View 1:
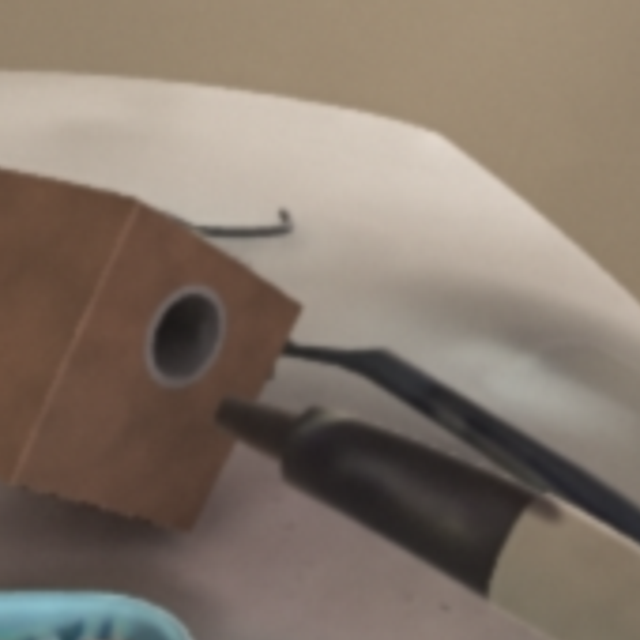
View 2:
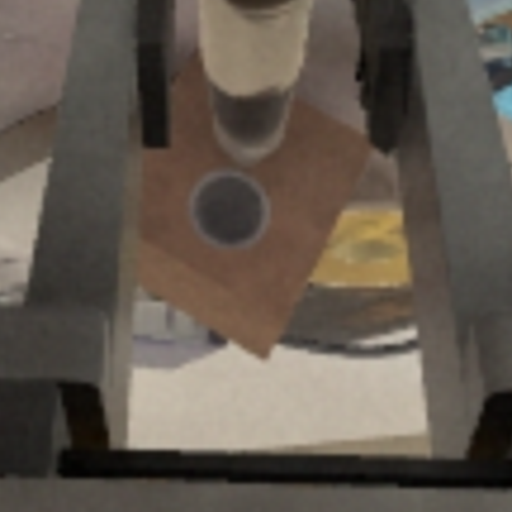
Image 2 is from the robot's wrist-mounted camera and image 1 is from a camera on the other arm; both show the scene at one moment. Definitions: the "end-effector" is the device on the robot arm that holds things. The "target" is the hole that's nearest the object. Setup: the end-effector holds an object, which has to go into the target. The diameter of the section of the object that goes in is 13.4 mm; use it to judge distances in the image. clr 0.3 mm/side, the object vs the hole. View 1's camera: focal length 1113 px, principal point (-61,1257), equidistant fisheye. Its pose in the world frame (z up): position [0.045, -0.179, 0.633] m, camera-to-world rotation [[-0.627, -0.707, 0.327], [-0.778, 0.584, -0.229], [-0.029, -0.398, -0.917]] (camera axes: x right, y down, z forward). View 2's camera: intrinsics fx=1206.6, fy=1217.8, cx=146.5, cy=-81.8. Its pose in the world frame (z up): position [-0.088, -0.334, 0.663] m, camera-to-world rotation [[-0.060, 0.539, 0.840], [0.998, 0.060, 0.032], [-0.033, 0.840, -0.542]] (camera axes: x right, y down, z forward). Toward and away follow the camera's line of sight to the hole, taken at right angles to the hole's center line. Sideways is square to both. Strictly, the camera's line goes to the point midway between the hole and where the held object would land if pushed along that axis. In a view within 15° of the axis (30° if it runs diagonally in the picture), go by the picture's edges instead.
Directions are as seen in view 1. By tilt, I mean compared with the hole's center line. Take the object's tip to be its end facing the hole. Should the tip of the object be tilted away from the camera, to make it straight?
Yes
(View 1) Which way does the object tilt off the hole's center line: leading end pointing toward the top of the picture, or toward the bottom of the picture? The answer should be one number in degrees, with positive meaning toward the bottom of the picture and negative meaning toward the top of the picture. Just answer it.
3
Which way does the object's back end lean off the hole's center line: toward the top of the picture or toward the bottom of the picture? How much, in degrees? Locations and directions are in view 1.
3° up
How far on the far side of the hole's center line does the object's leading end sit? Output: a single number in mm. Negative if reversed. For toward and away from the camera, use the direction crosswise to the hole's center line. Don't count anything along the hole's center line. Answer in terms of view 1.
1.2
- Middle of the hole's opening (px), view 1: (186,337)
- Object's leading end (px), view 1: (226,413)
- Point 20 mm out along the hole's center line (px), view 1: (300,384)
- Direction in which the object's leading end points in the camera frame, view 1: [-0.71, -0.63, 0.31]
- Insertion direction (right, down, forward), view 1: [-0.63, -0.71, 0.33]
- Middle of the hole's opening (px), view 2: (229,209)
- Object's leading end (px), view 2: (247,152)
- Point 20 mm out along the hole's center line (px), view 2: (241,173)
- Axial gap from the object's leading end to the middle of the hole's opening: 10.6 mm
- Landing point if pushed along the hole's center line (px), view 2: (241,171)
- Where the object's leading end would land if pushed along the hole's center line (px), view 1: (169,388)
